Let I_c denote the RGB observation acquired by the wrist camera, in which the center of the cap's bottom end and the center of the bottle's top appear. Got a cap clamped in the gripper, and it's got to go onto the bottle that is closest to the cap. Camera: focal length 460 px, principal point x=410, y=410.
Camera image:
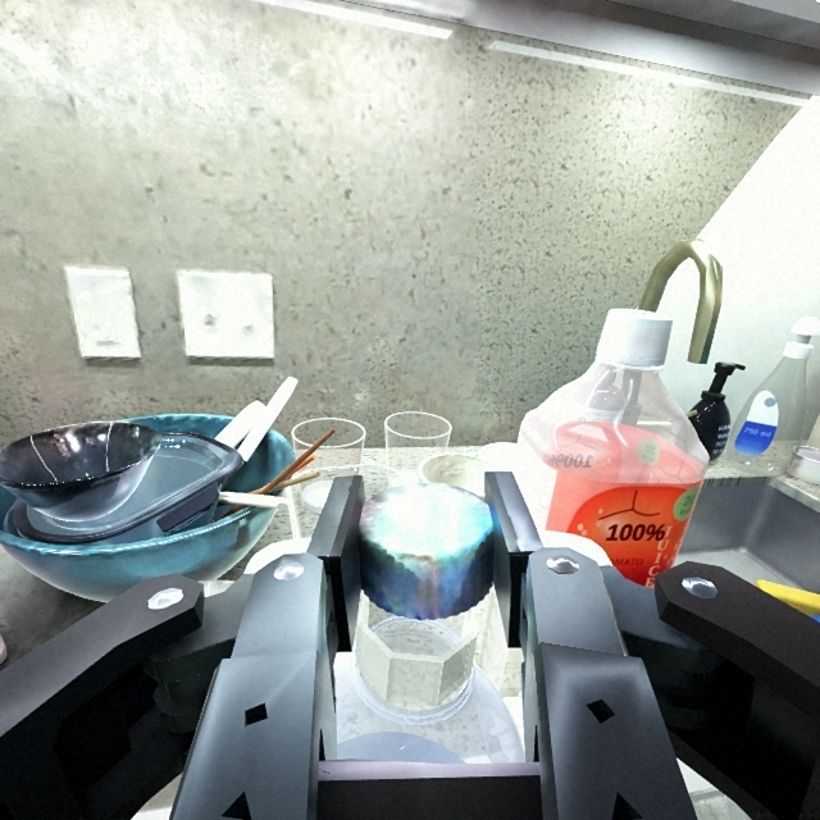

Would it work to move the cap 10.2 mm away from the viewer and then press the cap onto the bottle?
Not yet. That move goes the wrong way. Tilt the cap's top 6° to the right, pivoting on its lower end. Move the cap 10.2 mm toward the viewer. Then push it straight on.
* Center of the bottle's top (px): x=418, y=610
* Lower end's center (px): x=425, y=569
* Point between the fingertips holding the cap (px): x=424, y=507
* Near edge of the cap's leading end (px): x=420, y=621
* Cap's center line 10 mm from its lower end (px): x=425, y=535
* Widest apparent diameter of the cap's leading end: 136 px
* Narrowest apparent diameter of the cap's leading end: 90 px
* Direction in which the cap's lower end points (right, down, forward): [0.03, 0.95, 0.32]
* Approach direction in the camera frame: [-0.08, 0.93, 0.36]
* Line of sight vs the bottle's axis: 46°
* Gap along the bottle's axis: 3.4 mm
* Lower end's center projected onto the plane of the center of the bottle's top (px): x=424, y=580
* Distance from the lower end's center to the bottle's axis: 10.2 mm
